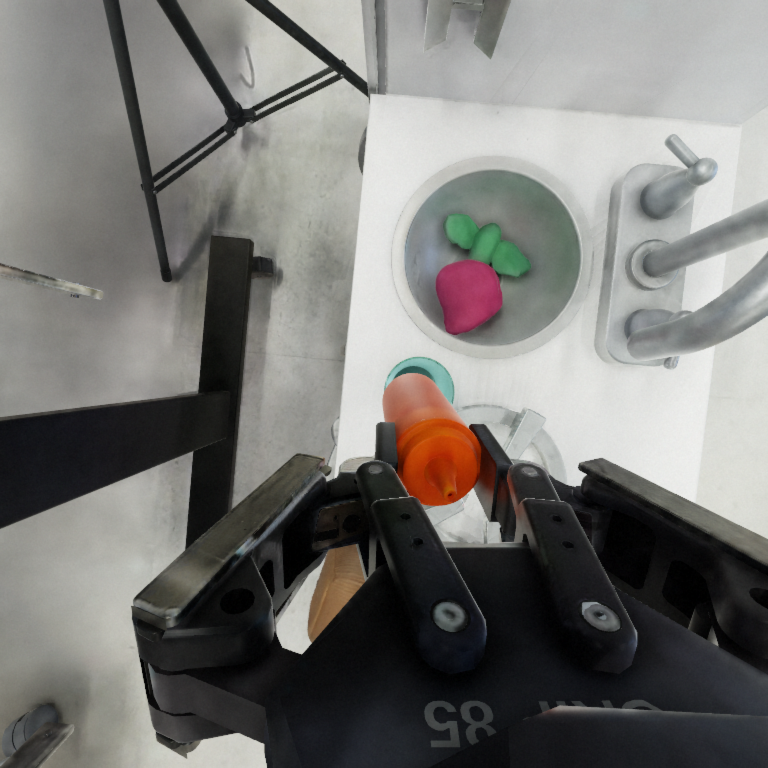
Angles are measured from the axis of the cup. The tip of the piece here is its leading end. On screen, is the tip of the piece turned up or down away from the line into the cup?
up
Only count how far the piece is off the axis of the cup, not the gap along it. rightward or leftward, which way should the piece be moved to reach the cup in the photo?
rightward
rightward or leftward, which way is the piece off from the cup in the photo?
leftward
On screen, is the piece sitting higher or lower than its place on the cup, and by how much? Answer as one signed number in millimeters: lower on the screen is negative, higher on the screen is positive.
-3.4 mm
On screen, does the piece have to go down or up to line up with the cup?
Up
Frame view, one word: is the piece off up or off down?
down
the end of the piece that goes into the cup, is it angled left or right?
left
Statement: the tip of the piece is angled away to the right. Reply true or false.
false
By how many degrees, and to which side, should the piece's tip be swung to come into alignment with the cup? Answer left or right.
4 degrees, right
